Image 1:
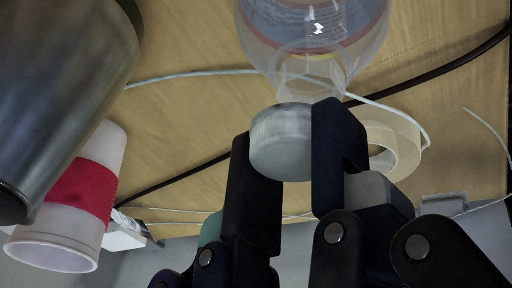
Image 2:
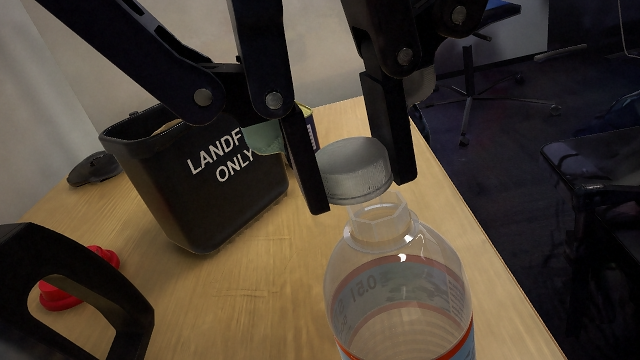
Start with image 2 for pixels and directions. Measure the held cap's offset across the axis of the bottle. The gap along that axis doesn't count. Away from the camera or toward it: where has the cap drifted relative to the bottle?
Toward it
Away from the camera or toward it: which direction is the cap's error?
Toward the camera.
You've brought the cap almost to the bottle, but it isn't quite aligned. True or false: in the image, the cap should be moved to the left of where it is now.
False
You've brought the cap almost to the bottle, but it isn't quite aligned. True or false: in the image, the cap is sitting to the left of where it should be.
True
